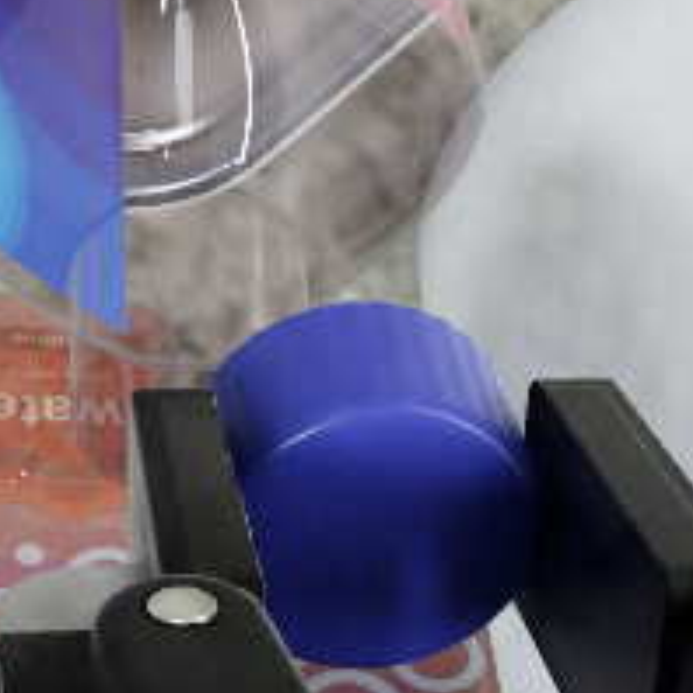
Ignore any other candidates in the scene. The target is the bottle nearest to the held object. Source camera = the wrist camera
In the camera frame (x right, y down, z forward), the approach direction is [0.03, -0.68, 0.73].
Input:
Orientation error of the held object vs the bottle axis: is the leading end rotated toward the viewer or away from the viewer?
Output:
Away
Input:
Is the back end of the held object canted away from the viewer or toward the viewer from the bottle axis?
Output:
Toward
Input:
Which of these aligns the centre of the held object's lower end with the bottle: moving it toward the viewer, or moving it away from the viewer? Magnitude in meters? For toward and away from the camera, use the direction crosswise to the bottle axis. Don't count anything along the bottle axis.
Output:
0.004 m away
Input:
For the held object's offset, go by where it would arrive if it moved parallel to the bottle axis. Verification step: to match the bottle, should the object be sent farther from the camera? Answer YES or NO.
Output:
YES
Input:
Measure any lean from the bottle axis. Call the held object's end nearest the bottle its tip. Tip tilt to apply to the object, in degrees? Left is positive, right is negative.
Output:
-4°
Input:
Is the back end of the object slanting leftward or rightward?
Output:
It slants rightward.
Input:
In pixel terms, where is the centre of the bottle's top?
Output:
[194, 413]
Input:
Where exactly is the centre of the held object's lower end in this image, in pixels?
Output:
[347, 441]
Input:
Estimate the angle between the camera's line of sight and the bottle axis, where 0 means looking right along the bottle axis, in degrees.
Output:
44
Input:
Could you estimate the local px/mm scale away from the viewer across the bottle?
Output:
7.1
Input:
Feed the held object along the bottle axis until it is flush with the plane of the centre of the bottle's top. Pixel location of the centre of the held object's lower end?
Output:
[337, 369]
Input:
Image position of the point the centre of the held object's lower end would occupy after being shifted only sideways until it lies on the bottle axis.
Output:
[198, 485]
